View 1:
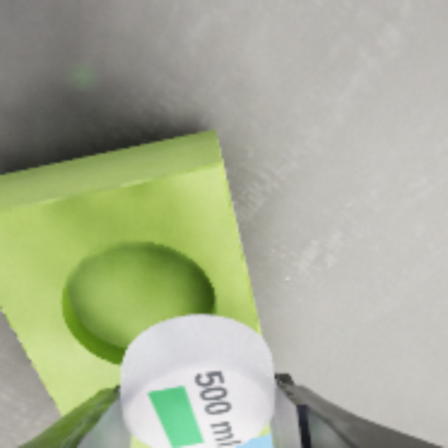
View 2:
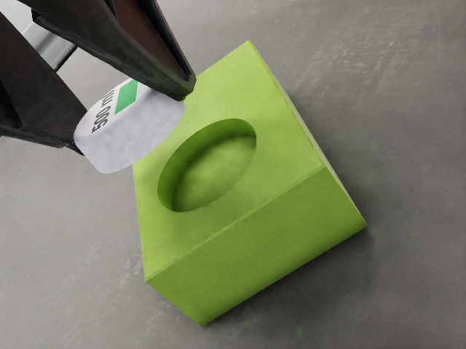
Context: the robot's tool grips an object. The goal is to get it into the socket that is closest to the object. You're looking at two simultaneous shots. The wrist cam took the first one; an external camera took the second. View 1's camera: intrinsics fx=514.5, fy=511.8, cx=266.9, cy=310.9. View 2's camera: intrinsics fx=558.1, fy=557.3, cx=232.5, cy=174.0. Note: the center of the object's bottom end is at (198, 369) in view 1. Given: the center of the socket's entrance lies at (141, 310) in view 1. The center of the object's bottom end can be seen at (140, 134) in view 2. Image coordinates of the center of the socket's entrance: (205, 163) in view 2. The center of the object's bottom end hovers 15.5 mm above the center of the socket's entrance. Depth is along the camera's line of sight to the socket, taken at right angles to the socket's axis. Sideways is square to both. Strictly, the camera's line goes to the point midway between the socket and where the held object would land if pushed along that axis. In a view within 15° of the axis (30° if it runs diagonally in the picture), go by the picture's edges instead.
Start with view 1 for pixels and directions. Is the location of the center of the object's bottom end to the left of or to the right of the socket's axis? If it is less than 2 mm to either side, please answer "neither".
Right

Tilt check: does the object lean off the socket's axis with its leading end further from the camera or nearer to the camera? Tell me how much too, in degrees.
Nearer, 8°

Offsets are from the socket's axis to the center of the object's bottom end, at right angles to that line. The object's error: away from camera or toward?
Away from the camera.

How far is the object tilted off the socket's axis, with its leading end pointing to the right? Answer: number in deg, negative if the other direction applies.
-1
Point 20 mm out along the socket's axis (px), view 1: (134, 363)
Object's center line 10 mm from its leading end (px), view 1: (200, 405)
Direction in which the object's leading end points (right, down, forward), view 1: [-0.13, -0.66, 0.74]
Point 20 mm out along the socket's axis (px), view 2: (164, 118)
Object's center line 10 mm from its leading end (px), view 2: (119, 109)
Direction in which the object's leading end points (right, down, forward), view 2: [0.54, 0.70, 0.47]
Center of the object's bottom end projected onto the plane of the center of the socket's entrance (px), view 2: (171, 166)
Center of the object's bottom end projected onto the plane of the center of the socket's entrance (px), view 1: (197, 329)

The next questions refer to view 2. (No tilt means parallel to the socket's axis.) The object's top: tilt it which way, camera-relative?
Toward the camera.

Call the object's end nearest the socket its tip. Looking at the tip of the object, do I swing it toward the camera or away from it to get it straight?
Away
